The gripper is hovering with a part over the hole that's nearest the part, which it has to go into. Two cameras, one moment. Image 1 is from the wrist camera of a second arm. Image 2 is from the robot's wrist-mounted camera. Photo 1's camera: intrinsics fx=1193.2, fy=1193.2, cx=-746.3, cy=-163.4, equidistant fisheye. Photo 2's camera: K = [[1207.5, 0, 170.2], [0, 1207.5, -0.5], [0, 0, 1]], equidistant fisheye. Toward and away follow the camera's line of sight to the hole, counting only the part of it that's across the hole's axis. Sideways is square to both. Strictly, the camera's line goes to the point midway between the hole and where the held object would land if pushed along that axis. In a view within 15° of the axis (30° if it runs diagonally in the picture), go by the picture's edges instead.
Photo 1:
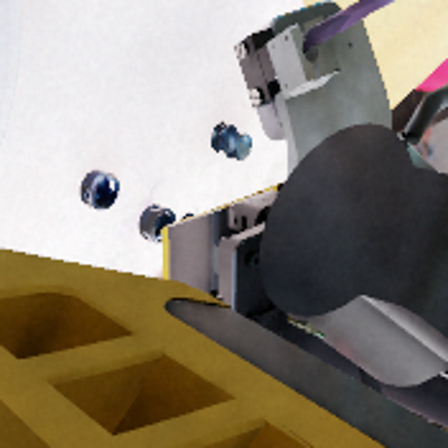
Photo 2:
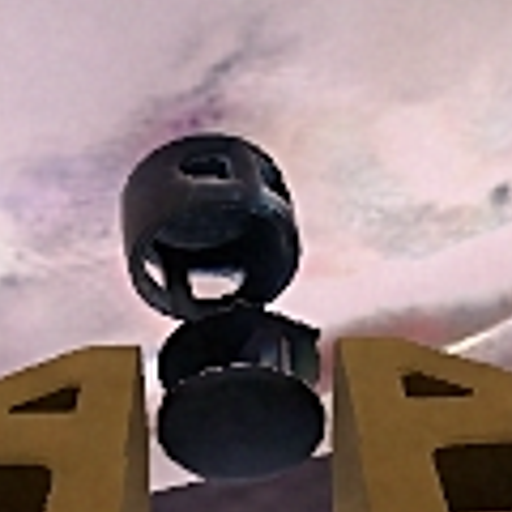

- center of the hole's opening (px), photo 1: (164, 226)
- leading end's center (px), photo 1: (186, 227)
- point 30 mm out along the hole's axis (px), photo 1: (209, 242)
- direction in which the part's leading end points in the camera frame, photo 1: [0.11, 0.02, 0.99]
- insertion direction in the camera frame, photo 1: [-0.02, 0.04, 1.00]
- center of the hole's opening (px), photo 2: (216, 265)
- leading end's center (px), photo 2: (239, 362)
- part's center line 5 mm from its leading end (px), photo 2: (240, 409)
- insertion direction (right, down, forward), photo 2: [-0.11, -0.50, 0.86]
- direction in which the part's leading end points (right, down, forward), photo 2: [0.02, -0.50, 0.86]
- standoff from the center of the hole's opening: 15.3 mm
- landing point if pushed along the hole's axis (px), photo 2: (212, 239)
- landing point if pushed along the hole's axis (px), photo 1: (164, 219)
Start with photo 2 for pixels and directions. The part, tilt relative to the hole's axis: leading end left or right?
right
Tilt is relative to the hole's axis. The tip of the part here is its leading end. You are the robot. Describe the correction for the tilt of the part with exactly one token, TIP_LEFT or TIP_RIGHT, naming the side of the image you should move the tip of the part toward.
TIP_LEFT
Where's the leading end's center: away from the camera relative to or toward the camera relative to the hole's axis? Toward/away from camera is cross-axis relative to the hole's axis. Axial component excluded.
toward
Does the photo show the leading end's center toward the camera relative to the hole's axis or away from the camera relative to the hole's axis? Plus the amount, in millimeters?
toward, 3.3 mm
